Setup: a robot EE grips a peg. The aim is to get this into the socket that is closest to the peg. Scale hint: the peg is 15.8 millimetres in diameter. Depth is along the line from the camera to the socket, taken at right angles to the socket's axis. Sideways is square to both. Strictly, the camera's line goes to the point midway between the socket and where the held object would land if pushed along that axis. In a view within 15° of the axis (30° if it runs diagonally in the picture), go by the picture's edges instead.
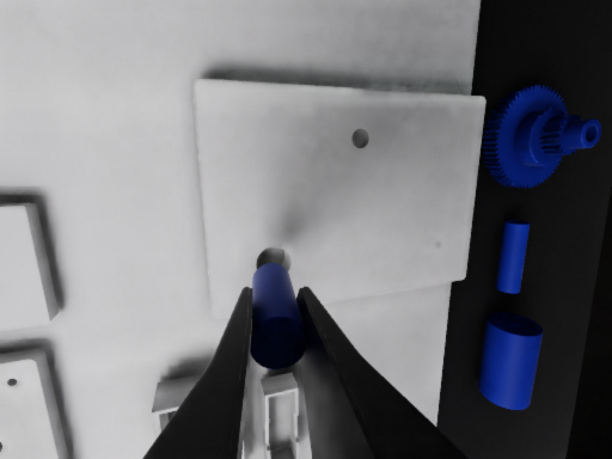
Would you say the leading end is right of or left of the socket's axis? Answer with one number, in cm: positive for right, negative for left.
-0.50
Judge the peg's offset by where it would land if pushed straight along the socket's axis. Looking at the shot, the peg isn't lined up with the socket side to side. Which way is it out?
Left
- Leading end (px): x=271, y=280
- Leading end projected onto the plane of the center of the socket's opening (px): x=263, y=265
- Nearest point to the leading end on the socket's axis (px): x=283, y=278
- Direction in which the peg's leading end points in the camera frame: [-0.15, -0.19, 0.97]
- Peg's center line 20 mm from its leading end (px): x=273, y=300
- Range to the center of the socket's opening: 15.3 cm
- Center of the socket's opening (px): x=274, y=263
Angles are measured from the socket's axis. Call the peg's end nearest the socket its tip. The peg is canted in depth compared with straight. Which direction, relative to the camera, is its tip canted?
Away from the camera
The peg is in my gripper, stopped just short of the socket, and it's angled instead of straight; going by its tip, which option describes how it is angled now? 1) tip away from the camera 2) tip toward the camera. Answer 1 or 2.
1
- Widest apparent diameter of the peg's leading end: 38 px
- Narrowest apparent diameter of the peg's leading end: 35 px
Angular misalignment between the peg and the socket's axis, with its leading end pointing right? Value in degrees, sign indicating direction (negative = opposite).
7
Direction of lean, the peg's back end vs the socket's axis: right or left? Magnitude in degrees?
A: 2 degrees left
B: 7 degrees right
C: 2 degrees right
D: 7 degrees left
D
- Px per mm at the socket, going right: 2.1
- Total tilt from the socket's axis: 9 degrees
